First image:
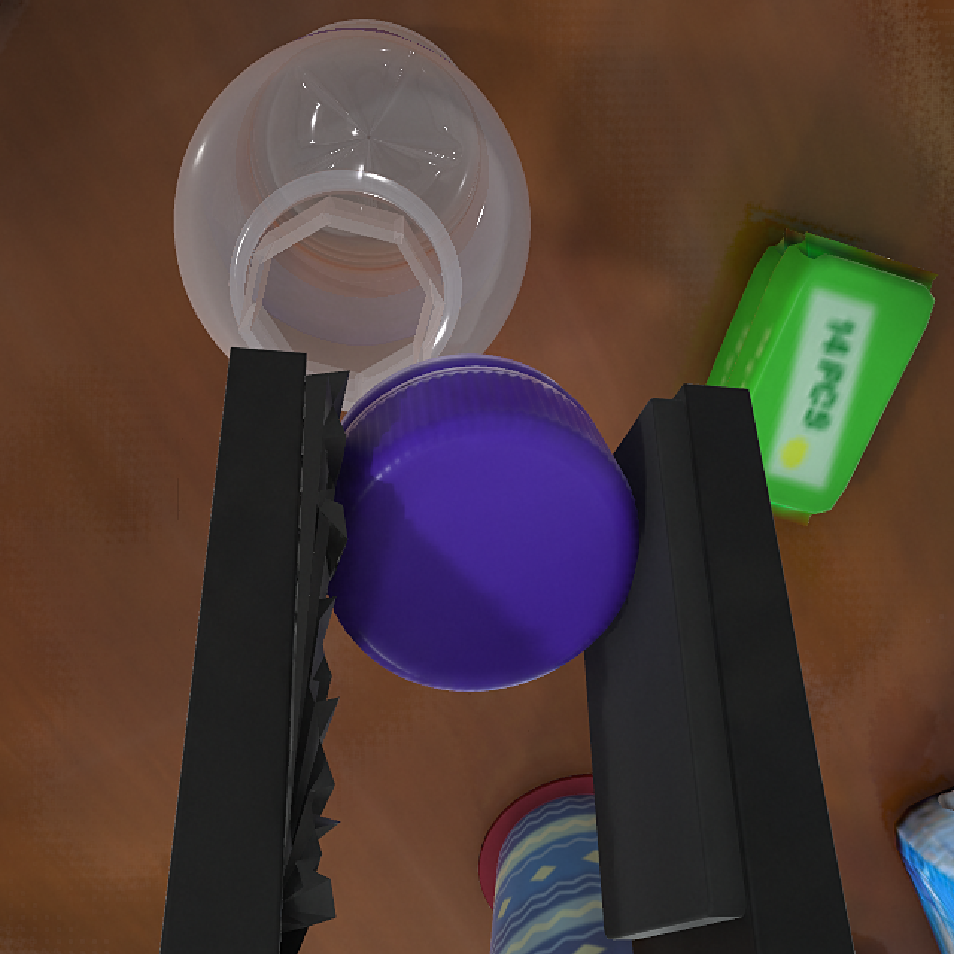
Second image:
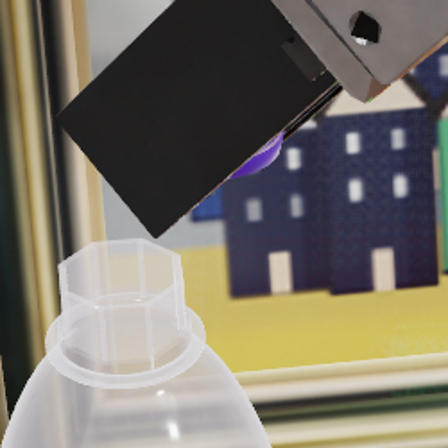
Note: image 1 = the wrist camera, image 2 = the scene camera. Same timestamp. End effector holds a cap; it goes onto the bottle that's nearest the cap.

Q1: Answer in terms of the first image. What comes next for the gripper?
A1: Swing the cap's rear end 4° left and 4° towards the camera, pivoting on its leading end. Move the cap 13.0 mm left and 12.1 mm towards the camera. Then push it straight on.
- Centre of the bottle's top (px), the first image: (341, 317)
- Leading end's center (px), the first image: (462, 486)
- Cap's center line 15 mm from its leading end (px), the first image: (485, 559)
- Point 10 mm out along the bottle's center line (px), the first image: (337, 339)
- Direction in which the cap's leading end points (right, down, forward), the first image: [-0.15, -0.45, 0.88]
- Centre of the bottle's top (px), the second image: (120, 273)
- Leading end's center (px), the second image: (201, 140)
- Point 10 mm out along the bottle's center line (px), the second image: (117, 228)
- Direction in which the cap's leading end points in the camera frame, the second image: [-0.06, 0.85, 0.52]
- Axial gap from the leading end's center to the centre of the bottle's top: 24.5 mm
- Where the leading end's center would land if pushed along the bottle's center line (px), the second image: (207, 250)
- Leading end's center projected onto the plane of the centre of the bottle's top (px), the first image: (450, 410)
